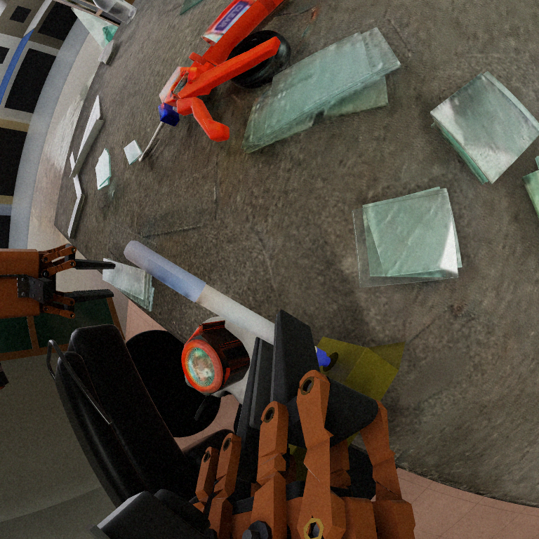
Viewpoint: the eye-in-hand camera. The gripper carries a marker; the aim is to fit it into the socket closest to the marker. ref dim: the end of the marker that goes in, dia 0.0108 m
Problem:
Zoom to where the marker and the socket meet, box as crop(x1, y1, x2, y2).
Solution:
crop(280, 320, 380, 420)
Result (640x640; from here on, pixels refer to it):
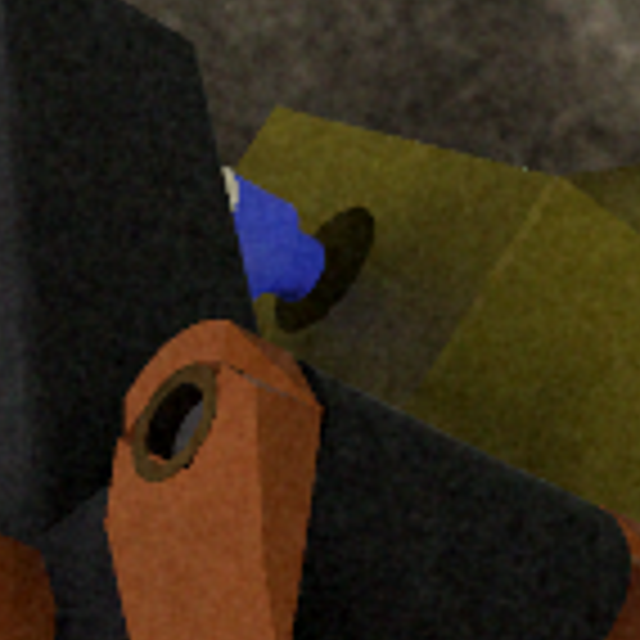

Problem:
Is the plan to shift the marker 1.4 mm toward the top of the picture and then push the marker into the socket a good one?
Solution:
No. Swing the marker's tail end 6 deg toward the top of the picture and 10 deg away from the viewer, pivoting on its leading end. Then make that move, and push it straight in.
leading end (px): (301, 270)
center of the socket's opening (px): (324, 268)
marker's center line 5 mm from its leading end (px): (263, 251)
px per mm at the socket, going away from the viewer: 4.3
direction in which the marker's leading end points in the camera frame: [0.82, 0.52, 0.25]
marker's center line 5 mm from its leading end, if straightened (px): (262, 244)
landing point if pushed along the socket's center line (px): (312, 278)
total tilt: 12 deg
